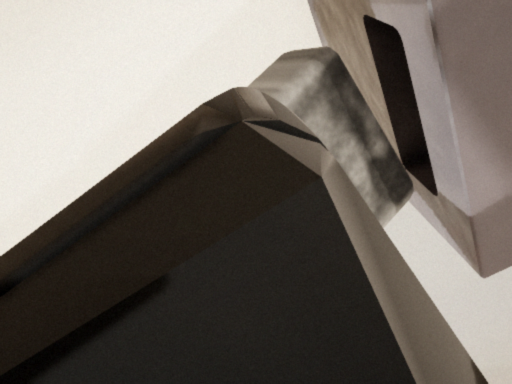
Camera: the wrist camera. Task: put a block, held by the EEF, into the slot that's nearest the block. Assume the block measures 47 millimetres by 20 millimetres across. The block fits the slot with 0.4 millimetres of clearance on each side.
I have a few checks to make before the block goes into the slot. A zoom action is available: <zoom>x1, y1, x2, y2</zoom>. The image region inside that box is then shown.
<zoom>190, 0, 490, 300</zoom>
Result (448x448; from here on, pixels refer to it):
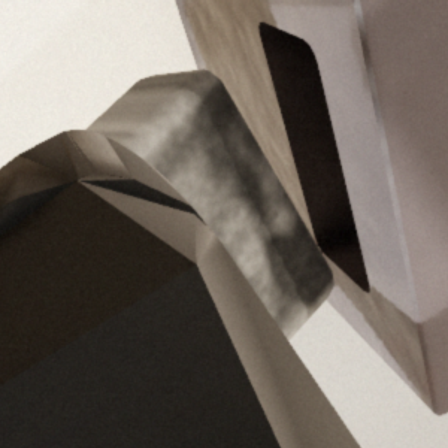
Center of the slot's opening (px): (315, 163)
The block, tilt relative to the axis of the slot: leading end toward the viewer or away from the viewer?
Away
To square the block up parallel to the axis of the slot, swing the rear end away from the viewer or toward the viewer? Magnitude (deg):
Away, 15°
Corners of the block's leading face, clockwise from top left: (149, 71), (218, 62), (345, 282), (270, 263)
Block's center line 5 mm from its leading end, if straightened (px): (222, 190)
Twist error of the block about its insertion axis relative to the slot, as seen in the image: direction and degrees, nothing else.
counterclockwise 6°
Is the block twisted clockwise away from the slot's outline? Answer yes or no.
No
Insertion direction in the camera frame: [0.90, -0.43, -0.02]
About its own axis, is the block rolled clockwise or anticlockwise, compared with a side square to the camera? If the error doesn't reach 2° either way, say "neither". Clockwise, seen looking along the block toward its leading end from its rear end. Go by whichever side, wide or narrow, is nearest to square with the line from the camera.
Clockwise
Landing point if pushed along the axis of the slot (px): (310, 149)
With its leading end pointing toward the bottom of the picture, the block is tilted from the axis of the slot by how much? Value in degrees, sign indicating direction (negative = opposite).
-19
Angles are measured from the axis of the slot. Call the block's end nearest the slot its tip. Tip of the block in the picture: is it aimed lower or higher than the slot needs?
higher
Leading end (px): (248, 178)
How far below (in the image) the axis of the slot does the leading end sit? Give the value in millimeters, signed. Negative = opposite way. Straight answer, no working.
-2.6
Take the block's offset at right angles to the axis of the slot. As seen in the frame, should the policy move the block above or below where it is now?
Below
